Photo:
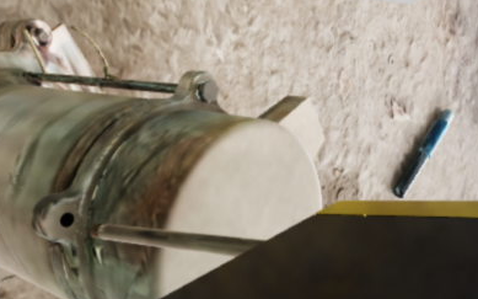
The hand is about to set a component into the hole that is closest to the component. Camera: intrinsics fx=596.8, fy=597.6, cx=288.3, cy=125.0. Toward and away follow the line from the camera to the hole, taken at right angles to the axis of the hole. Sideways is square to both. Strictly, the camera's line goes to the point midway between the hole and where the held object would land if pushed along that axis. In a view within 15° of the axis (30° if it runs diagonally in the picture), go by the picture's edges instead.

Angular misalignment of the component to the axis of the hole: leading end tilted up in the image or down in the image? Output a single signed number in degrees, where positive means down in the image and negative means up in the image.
6
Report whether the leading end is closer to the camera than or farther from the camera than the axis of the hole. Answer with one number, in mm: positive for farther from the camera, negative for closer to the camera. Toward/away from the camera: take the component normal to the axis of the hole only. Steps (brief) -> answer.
Leading end at [95, 230], hole at [67, 219]
Gap along the axis ≈ 21.9 mm
Pushed straight in, it lands at [63, 218]
Its miss has a component of 3.9 px closer to the camera
Scale that way ≈ 2.26 px/mm
Offset = 3.9 / 2.26 = 1.7 mm
So: -1.7
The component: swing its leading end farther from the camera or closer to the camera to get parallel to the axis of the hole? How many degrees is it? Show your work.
If it were straight, the component would be seen about 36° from end-on
It's seen about 26° from end-on
Its rear end leans 36 - 26 = 10° closer to the camera, so its leading end points farther from the camera
So: Closer, 10°
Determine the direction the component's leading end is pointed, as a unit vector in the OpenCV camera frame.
[-0.68, 0.07, 0.73]
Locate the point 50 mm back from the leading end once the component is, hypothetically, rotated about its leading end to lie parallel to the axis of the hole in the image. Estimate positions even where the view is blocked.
[186, 263]
